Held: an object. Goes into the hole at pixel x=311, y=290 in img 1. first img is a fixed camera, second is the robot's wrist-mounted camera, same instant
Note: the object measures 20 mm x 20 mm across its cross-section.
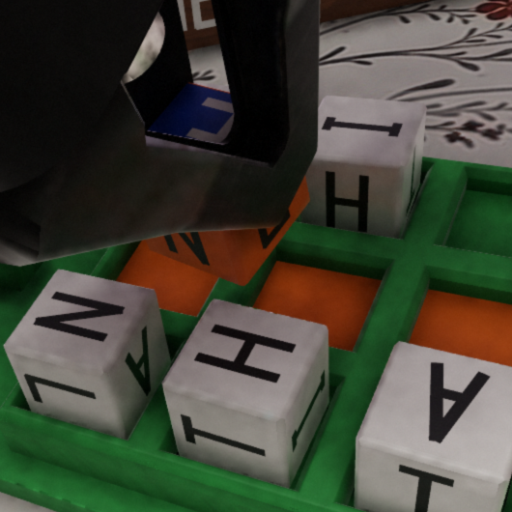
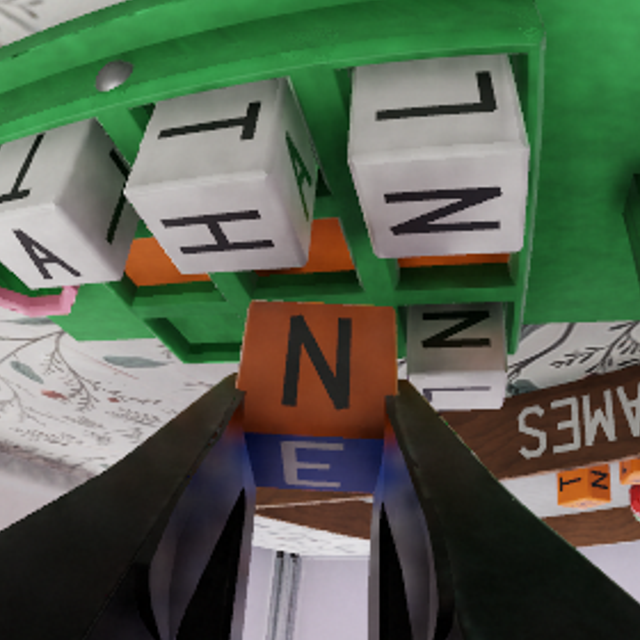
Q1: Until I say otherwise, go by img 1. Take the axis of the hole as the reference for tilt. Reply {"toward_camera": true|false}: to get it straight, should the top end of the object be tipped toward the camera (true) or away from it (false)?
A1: {"toward_camera": false}
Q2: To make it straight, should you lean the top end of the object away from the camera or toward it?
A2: away
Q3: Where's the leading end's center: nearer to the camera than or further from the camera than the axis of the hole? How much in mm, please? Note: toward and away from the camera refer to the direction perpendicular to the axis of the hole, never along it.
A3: Nearer, 5 mm
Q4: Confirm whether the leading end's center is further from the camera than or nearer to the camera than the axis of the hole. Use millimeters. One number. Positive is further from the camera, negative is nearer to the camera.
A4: -5
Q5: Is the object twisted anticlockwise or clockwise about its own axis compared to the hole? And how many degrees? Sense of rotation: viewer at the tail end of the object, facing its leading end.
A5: Clockwise, 13 degrees
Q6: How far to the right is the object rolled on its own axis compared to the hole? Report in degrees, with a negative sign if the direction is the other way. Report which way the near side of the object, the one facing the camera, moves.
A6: -13
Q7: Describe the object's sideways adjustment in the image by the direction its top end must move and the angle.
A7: Right, 7°
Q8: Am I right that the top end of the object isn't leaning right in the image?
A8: Yes
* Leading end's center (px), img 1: (229, 226)
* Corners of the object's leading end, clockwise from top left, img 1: (214, 169), (314, 200), (246, 291), (146, 252)
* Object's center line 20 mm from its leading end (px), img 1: (200, 134)
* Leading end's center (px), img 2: (321, 341)
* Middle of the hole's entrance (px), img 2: (290, 263)
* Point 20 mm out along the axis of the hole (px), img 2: (278, 361)
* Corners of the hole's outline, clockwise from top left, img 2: (208, 231), (339, 218), (364, 292), (252, 299)
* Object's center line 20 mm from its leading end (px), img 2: (313, 466)
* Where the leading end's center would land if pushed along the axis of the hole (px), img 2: (331, 226)
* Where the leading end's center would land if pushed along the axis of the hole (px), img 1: (239, 316)
